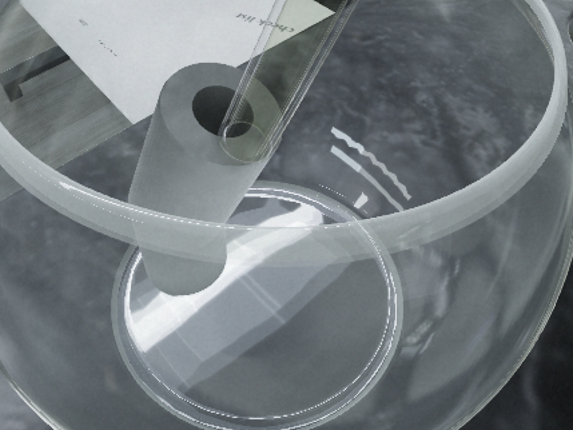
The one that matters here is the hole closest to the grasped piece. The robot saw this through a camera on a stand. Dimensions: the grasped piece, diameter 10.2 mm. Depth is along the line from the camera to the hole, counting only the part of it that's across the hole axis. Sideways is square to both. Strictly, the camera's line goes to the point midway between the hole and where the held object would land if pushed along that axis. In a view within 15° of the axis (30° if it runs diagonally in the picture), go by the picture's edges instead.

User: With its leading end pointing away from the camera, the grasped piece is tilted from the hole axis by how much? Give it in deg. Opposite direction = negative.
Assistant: -1
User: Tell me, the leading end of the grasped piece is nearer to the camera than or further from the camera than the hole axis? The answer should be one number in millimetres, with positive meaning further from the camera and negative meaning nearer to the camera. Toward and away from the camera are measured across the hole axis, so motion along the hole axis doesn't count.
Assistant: -4.8
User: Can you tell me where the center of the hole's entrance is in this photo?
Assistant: (223, 110)
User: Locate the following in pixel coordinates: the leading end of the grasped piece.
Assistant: (245, 140)
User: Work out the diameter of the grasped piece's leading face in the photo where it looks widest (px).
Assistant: 57
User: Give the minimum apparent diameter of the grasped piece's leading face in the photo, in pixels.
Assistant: 43
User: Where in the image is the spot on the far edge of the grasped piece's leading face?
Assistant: (254, 121)
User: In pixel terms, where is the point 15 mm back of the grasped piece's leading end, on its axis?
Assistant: (272, 86)
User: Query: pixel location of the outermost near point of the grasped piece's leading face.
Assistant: (235, 160)
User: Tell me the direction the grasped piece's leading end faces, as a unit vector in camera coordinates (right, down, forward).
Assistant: [-0.25, 0.60, 0.76]
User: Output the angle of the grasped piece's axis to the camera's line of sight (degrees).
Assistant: 41
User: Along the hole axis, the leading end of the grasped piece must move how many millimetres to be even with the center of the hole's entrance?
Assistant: 1.2 mm
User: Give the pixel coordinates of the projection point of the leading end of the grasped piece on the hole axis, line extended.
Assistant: (225, 107)
